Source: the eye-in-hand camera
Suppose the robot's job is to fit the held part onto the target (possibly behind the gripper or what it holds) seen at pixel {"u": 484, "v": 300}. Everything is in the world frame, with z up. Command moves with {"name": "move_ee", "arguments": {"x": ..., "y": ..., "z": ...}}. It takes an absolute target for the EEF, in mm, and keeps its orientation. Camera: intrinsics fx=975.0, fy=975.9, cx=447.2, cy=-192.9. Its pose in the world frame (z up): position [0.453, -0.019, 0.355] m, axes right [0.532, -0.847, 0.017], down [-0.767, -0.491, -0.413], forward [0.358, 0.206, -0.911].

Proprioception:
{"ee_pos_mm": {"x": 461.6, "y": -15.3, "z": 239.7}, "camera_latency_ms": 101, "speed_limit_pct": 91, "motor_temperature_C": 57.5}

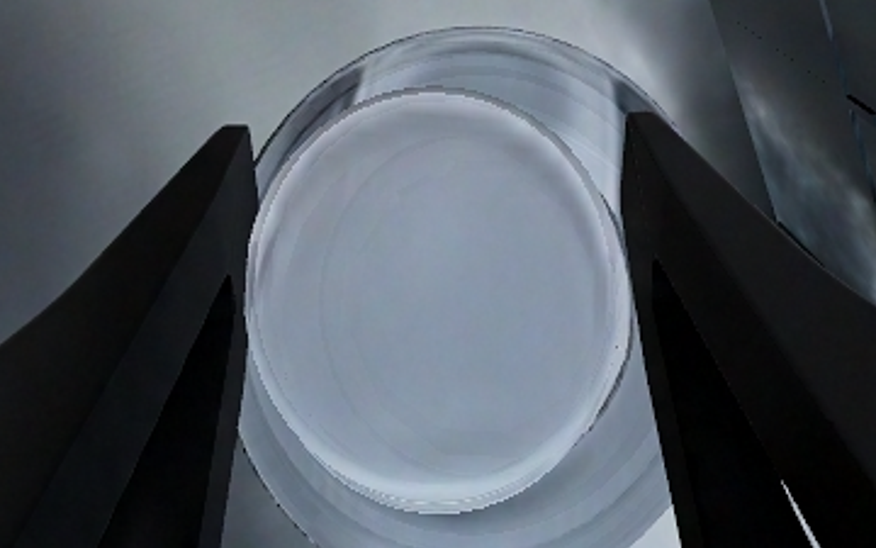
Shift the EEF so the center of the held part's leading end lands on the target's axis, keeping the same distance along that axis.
{"name": "move_ee", "arguments": {"x": 464.0, "y": -20.3, "z": 239.7}}
